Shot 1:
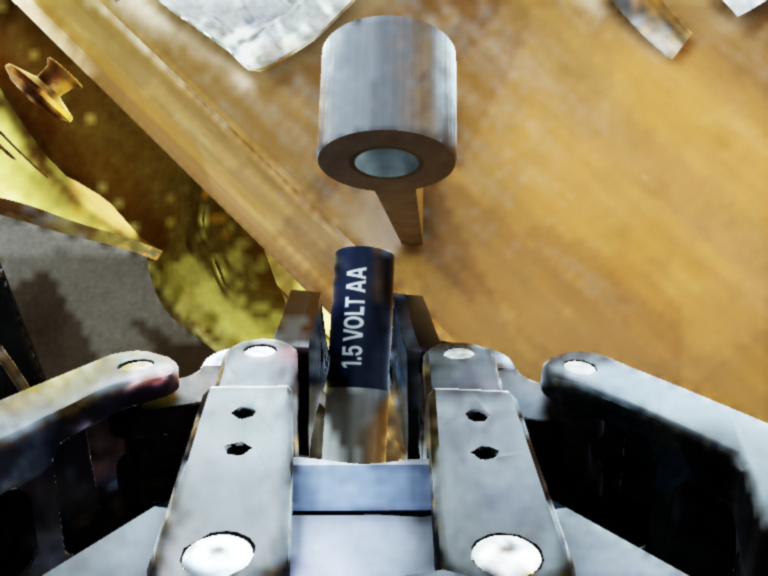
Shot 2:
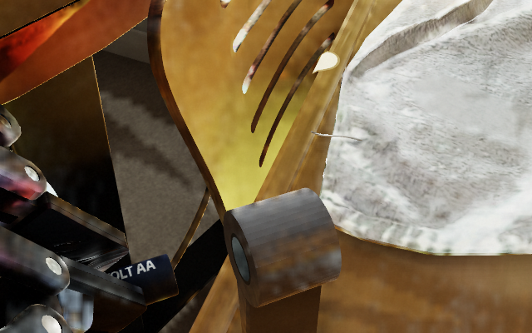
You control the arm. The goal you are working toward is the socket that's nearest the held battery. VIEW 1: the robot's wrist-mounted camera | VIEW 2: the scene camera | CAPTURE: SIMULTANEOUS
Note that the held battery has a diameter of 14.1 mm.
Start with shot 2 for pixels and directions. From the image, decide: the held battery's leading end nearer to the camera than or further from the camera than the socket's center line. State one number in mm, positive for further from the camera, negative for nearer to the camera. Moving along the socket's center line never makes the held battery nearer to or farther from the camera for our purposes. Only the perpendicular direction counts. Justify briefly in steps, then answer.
Shot 2: leading end at (173, 273), socket at (240, 259)
Shot 1: leading end at (365, 253), socket at (386, 163)
Let g be the gap along the axis, d the offset away from shot 2's camera, and s the offset downward in shot 2
s ≈ -2.3 mm
In shot 2 it looks 22.5 mm out along the axis: 0.97 g + 0.23 d = 22.5
In shot 1 it looks -4.6 mm across the axis (right is positive): -0.56 d + 0.83 s = -4.6
Solving: g = 22.1 mm, d = 4.8 mm
Answer: +4.8

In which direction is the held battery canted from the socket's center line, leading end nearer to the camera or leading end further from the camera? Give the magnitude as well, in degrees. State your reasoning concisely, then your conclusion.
If it were straight, the held battery would be seen about 83° from end-on
It's seen about 86° from end-on
Its back end leans 86 - 83 = 3° further from the camera, so its leading end points nearer to the camera
Answer: 3° nearer

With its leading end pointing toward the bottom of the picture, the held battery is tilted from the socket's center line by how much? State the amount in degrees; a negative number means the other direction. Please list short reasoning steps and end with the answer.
Leading end at (173, 273)
10 mm back along its center line: (143, 283)
If it were straight, that would be at (143, 282)
The difference has a component of 0.2 px toward the bottom of the picture
At about 3.09 px/mm, that's 0.2 / 3.09 = 0.1 mm
Its back end leans asin(0.1 / 10) = 1° that way, so its leading end points toward the top of the picture
Answer: -1

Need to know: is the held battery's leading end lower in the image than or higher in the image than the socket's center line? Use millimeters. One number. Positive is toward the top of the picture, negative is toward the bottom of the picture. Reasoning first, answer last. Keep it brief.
Leading end at (173, 273), socket at (240, 259)
Gap along the axis ≈ 22.0 mm
Pushed straight in, it lands at (235, 253)
Its miss has a component of 6.8 px toward the top of the picture
Scale that way ≈ 2.97 px/mm
Offset = 6.8 / 2.97 = 2.3 mm
Answer: +2.3

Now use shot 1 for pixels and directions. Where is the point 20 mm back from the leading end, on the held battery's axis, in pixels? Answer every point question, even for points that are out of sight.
(360, 337)

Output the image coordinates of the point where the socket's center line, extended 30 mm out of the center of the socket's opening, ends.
(384, 282)

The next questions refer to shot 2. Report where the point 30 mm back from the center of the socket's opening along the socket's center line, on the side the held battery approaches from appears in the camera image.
(153, 287)

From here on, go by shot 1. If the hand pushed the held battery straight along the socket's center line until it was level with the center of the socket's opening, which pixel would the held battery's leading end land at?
(367, 168)

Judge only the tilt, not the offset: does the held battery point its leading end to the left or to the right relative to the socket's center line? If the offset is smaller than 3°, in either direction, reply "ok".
ok
